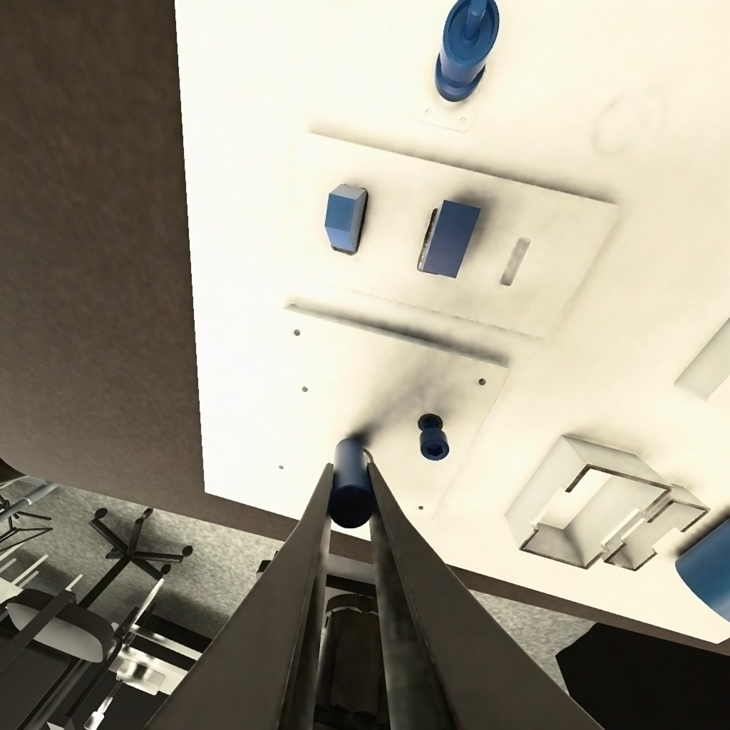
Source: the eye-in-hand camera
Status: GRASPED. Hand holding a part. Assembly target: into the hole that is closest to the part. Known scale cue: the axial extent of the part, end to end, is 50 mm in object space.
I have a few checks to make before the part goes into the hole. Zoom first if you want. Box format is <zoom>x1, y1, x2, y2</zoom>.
<zoom>260, 360, 460, 560</zoom>
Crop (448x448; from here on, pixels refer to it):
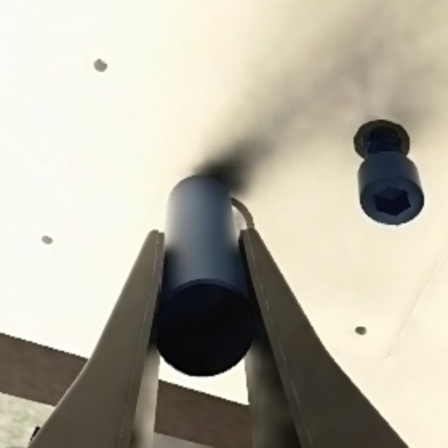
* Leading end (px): (199, 206)
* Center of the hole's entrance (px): (213, 224)
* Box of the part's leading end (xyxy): [166, 174, 231, 237]
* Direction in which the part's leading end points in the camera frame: [-0.08, -0.04, 1.00]
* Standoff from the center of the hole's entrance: 5.0 mm
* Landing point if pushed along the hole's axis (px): (202, 192)
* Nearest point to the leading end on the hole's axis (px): (210, 239)
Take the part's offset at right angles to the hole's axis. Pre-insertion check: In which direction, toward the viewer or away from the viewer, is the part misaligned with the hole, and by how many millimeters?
Toward the viewer, 9.6 mm
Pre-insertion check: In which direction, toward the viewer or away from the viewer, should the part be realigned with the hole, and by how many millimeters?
Away from the viewer, 9.6 mm
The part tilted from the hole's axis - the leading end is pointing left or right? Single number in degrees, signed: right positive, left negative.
-8
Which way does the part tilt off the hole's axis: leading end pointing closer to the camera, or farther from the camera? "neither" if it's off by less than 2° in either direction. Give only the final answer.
Farther
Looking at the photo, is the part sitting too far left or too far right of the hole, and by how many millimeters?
Too far left, 4.8 mm
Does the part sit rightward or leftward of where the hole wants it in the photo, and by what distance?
Leftward, 4.8 mm
